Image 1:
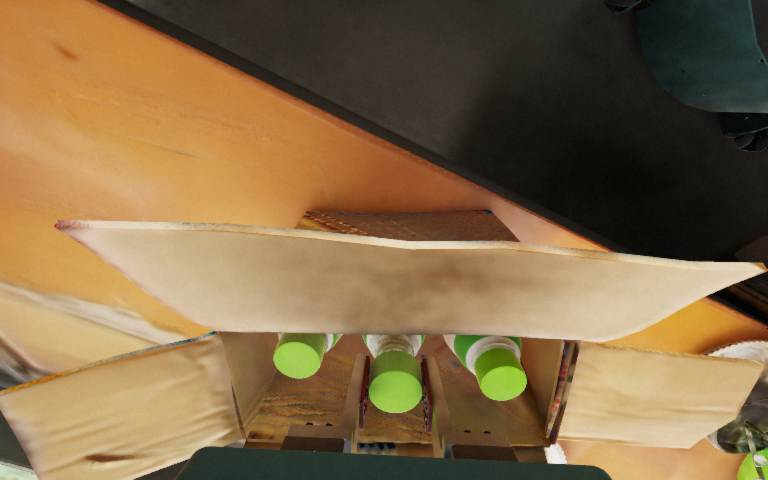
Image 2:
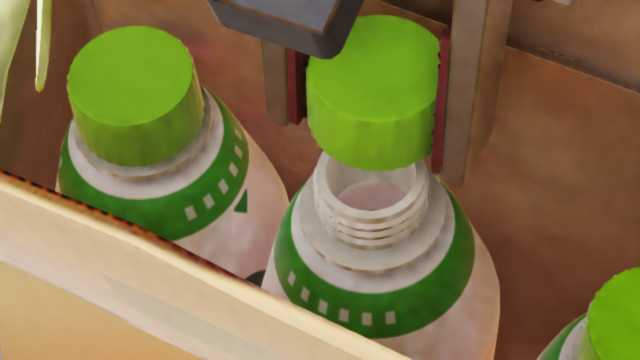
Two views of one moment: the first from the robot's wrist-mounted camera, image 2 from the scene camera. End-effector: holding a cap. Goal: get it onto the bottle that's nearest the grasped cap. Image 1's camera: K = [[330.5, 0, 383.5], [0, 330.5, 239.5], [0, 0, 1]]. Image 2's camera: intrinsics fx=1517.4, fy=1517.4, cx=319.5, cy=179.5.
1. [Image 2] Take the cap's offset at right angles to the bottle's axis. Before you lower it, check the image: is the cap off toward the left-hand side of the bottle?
No

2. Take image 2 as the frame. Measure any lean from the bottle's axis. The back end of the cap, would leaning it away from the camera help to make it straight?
No

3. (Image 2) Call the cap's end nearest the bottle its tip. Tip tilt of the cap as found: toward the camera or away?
As found, the tip is tilted 3° toward the camera.

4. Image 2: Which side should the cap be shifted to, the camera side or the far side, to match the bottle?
The camera side, 5.2 mm.
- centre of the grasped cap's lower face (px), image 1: [395, 372]
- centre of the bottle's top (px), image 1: [394, 361]
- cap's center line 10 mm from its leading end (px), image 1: [395, 384]
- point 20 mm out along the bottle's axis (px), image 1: [395, 385]
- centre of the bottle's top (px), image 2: [370, 172]
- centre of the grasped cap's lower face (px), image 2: [378, 114]
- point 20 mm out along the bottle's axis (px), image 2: [367, 121]
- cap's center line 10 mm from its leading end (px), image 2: [378, 85]
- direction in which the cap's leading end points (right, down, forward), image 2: [0.04, 0.59, 0.81]
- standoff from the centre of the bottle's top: 15.2 mm
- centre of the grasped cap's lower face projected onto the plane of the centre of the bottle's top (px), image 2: [380, 152]
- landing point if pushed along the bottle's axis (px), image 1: [394, 354]
